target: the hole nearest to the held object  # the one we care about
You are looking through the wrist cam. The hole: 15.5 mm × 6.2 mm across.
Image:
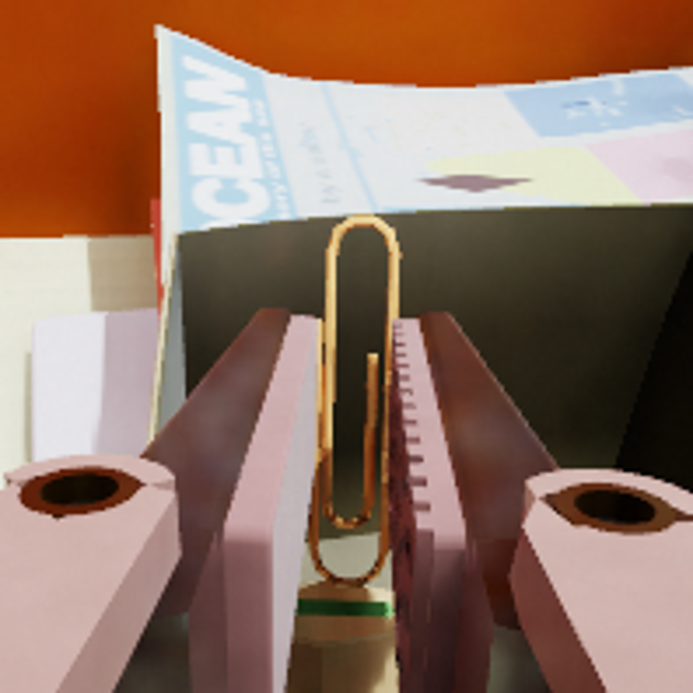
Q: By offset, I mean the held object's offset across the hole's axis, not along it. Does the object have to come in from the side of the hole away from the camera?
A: Yes

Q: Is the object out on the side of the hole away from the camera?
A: Yes

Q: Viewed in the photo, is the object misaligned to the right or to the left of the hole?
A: Right

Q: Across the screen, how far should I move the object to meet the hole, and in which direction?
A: 2.4 mm to the left

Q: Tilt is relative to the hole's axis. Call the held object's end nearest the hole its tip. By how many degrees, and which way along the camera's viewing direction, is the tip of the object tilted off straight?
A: 3° away from the camera

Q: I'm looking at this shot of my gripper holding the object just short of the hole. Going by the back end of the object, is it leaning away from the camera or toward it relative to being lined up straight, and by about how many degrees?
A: Toward the camera, 3°

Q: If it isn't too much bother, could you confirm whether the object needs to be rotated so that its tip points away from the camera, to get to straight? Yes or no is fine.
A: No
